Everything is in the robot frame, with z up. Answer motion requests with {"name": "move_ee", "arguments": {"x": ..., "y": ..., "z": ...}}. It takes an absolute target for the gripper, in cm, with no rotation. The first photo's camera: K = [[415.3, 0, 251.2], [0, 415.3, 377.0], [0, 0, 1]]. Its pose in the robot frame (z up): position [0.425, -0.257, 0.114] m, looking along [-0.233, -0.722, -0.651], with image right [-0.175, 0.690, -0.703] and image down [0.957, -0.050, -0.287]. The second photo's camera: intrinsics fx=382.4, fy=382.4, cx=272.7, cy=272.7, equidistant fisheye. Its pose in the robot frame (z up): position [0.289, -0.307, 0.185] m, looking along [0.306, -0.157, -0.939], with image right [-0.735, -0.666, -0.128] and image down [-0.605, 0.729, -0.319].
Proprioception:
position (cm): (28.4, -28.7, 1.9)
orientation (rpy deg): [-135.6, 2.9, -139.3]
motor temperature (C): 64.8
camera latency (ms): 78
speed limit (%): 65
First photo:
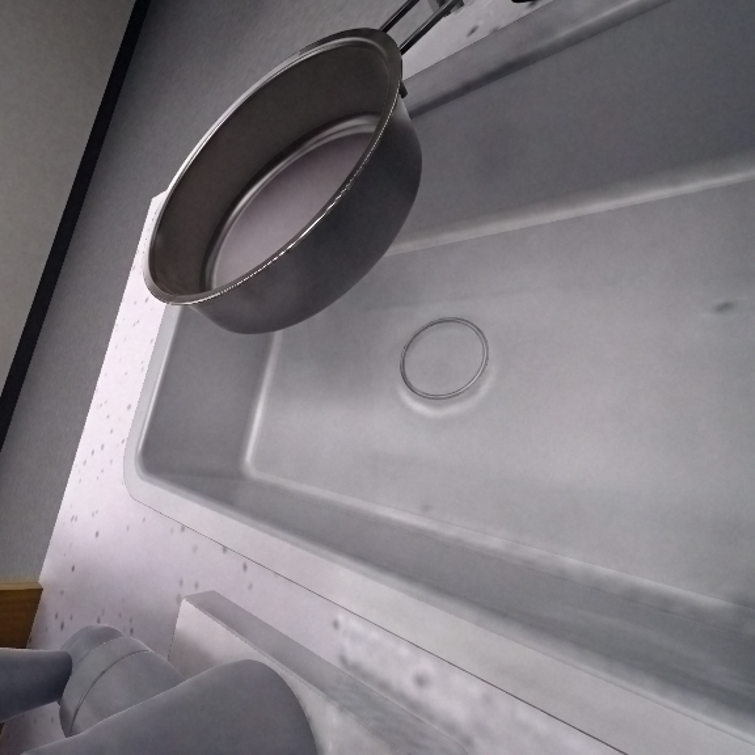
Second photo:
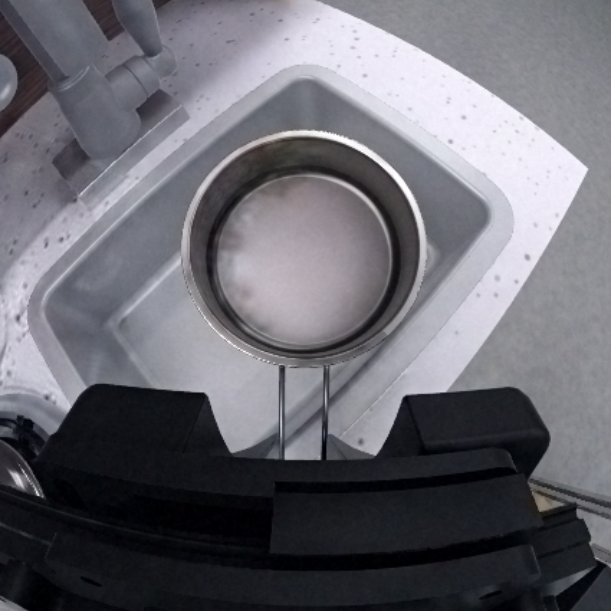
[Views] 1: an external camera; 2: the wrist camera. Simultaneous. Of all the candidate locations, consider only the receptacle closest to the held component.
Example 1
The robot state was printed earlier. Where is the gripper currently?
(28.4, -28.7, 1.9)

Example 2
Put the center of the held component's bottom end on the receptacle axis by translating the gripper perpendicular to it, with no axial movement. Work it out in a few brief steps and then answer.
Now at (28.4, -28.7, 1.9)
Move by (2.5, 1.2, 0.0)
x: 28.4 + 2.5 = 30.9
y: -28.7 + 1.2 = -27.5
z: 1.9 + 0.0 = 1.9
Answer: {"name": "move_ee", "arguments": {"x": 30.9, "y": -27.5, "z": 1.9}}
